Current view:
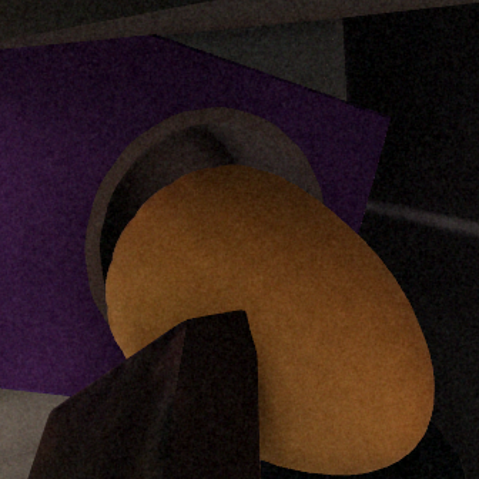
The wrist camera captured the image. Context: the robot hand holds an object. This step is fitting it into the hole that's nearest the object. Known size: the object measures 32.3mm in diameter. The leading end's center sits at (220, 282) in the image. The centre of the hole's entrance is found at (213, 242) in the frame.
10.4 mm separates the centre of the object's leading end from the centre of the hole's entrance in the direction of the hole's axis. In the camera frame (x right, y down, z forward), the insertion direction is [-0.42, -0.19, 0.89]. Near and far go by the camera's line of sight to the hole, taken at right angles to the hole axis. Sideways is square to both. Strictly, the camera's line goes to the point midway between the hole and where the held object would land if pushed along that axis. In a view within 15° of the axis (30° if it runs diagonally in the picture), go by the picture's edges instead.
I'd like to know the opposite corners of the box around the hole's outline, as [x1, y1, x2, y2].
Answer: [99, 122, 313, 357]

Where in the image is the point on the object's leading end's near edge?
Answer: (117, 237)

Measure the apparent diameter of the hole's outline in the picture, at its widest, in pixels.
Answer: 237 px

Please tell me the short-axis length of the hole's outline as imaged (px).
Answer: 208 px

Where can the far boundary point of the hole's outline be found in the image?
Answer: (303, 283)

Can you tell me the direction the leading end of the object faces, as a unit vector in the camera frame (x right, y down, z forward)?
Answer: [-0.36, -0.27, 0.89]

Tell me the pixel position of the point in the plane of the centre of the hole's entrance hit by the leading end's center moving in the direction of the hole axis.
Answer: (188, 266)

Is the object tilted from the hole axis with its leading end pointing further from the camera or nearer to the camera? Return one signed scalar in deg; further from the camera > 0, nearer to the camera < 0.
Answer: 1

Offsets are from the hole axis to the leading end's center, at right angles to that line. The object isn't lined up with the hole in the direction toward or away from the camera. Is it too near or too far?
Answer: Too near

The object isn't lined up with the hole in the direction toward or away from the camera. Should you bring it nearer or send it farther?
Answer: Farther

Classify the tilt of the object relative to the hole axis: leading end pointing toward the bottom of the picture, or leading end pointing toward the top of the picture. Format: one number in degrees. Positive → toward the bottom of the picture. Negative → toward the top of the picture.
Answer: -6

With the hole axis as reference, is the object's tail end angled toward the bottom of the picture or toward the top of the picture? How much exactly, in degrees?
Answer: down, 6 degrees

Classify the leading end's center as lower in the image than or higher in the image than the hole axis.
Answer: lower
